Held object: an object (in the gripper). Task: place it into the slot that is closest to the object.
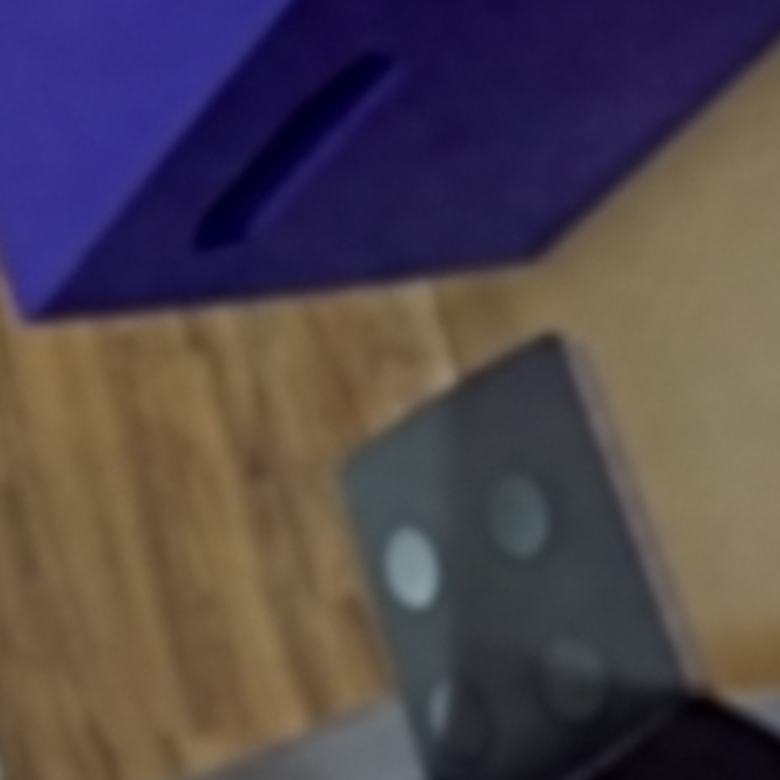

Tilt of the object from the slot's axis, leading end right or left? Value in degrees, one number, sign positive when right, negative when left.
11
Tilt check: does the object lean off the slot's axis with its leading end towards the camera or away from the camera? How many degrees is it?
Away, 6°
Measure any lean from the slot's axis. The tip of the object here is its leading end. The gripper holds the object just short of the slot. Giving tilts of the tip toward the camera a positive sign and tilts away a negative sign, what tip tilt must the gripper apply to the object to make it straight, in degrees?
+6°
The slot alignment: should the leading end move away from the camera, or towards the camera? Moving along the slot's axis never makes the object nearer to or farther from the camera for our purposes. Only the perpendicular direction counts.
Towards
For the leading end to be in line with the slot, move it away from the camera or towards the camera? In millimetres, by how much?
Towards, 3 mm
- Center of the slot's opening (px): [287, 161]
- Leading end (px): [448, 404]
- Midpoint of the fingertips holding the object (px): [575, 773]
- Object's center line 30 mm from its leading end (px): [547, 706]
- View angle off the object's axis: 73°
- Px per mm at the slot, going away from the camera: 4.3
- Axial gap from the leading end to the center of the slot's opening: 29 mm
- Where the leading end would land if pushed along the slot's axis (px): [317, 161]
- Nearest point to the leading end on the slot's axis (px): [419, 411]
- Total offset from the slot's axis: 4 mm
